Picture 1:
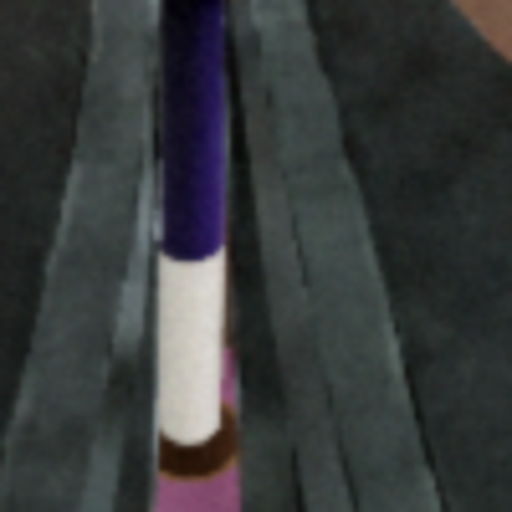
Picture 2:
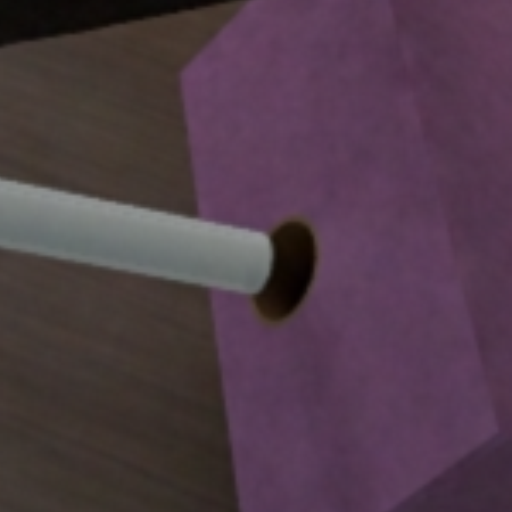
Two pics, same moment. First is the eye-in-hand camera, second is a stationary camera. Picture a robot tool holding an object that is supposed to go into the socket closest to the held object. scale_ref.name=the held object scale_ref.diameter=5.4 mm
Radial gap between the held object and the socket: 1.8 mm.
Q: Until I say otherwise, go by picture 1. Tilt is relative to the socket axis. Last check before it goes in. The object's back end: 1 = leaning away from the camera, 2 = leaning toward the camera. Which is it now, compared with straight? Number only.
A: 1
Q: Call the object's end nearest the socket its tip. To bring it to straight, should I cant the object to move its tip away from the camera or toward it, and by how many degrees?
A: Tip away from the camera, 8°
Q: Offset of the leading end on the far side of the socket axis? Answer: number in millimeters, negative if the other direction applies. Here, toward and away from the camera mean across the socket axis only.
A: 0
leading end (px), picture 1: (189, 421)
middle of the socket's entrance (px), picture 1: (189, 436)
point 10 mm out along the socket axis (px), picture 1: (189, 388)
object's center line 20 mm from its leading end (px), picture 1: (189, 286)
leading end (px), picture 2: (256, 263)
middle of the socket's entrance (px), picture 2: (283, 270)
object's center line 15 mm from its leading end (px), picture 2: (99, 232)
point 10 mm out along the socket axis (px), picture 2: (191, 240)
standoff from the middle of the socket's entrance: 3 mm
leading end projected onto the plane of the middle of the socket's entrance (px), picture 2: (282, 272)
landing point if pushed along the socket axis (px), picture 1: (189, 434)
